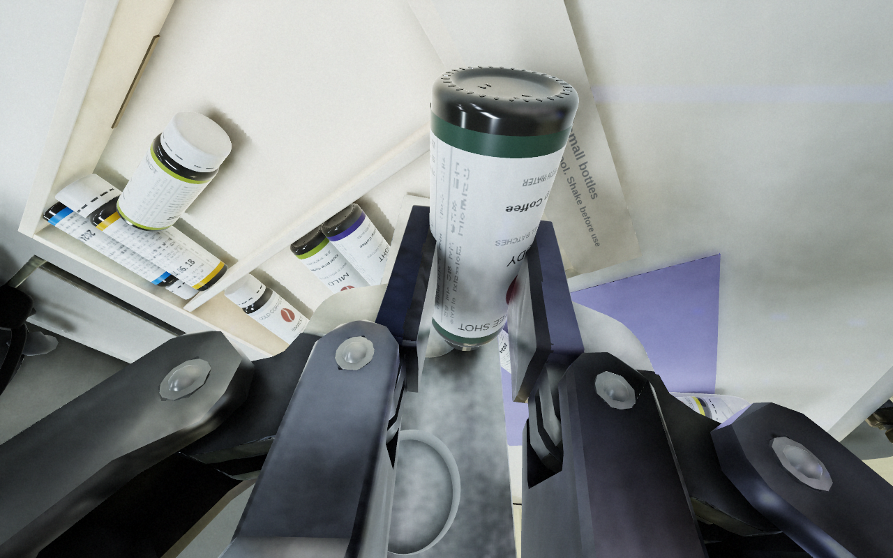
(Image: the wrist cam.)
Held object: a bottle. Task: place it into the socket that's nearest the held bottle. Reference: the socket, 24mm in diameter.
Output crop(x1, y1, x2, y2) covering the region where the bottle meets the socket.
crop(300, 40, 720, 460)
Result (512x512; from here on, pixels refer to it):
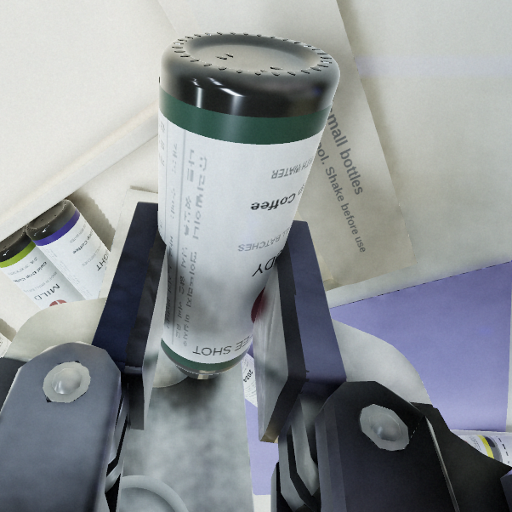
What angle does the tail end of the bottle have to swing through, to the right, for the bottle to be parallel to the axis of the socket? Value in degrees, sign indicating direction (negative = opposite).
6.9
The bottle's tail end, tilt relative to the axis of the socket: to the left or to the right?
Left
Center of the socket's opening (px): (155, 347)
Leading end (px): (200, 353)
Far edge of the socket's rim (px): (167, 316)
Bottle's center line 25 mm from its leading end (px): (211, 290)
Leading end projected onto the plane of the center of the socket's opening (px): (198, 358)
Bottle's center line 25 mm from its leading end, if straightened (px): (224, 292)
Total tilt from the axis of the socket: 7.0°
